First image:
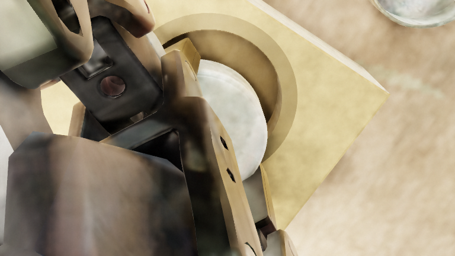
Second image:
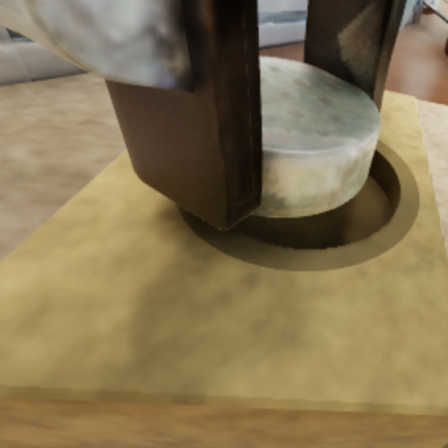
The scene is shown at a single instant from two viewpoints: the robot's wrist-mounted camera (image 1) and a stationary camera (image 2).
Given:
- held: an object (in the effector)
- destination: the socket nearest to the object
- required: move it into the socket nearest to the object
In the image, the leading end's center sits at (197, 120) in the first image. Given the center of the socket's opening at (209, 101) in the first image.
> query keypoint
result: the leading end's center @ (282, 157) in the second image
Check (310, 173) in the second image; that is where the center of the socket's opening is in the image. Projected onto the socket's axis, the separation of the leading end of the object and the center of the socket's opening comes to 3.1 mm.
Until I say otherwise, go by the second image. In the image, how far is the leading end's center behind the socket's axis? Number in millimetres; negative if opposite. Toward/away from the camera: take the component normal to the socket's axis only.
+1.3

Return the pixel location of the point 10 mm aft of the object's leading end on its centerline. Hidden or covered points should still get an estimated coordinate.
(285, 119)

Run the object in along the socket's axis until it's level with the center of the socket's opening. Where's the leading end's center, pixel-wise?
(282, 167)

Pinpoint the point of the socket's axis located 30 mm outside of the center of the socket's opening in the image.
(324, 47)

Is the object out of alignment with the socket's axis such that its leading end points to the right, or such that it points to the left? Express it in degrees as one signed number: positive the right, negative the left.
-1

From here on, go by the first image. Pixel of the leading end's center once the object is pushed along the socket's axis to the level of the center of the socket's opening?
(197, 117)
